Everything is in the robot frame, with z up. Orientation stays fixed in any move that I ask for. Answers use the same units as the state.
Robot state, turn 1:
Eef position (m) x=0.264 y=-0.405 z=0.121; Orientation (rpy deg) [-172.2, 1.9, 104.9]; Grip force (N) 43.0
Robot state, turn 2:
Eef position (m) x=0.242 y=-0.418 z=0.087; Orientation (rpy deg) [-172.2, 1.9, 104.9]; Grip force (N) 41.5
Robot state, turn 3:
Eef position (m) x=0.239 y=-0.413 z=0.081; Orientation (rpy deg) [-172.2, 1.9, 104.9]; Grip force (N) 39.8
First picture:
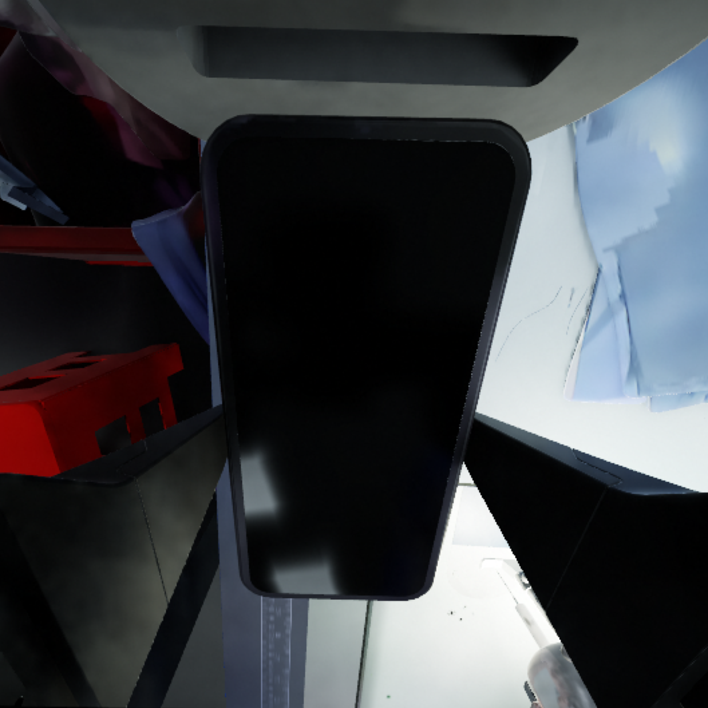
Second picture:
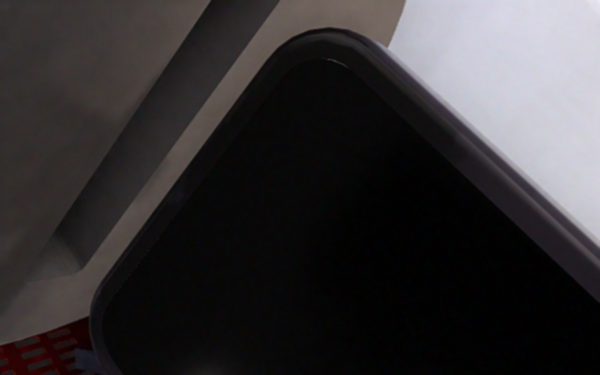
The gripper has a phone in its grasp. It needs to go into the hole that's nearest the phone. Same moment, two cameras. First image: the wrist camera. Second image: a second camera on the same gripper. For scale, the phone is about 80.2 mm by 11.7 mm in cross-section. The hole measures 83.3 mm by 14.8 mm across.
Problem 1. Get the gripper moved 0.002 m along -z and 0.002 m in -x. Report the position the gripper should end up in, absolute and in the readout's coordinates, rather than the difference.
x=0.237 y=-0.413 z=0.079
